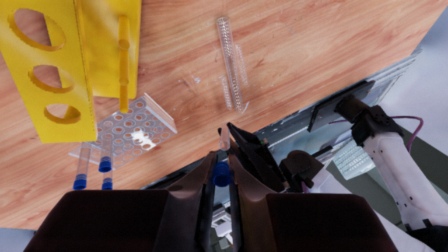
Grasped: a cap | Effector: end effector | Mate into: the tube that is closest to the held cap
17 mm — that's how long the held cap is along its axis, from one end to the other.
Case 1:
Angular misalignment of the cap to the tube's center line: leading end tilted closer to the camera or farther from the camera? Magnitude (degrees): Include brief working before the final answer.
Leading end at (222, 165)
10 mm back along its center line: (221, 174)
If it were straight, that would be at (221, 172)
The difference has a component of 2.0 px farther from the camera
At about 1.14 px/mm, that's 2.0 / 1.14 = 1.8 mm
Its rear end leans asin(1.8 / 10) = 10° that way, so its leading end points closer to the camera
Answer: 10° closer

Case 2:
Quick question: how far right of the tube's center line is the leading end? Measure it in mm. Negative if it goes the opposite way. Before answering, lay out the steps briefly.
Leading end at (222, 165), tube at (224, 145)
Gap along the axis ≈ 46.9 mm
Pushed straight in, it lands at (223, 142)
Its miss has a component of 0.8 px left
Scale that way ≈ 0.91 px/mm
Offset = 0.8 / 0.91 = 0.9 mm
Answer: -0.9

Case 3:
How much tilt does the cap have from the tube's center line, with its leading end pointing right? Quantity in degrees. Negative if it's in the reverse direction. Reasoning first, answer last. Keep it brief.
Leading end at (222, 165)
10 mm back along its center line: (221, 174)
If it were straight, that would be at (221, 172)
The difference has a component of 0.3 px right
At about 1.31 px/mm, that's 0.3 / 1.31 = 0.2 mm
Its rear end leans asin(0.2 / 10) = 1° that way, so its leading end points left
Answer: -1

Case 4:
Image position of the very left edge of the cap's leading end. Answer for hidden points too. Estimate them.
(215, 165)

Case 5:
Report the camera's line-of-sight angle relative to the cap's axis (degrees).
41

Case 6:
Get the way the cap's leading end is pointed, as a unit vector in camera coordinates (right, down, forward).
[0.02, -0.46, 0.89]

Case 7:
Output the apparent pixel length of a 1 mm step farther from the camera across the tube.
0.8
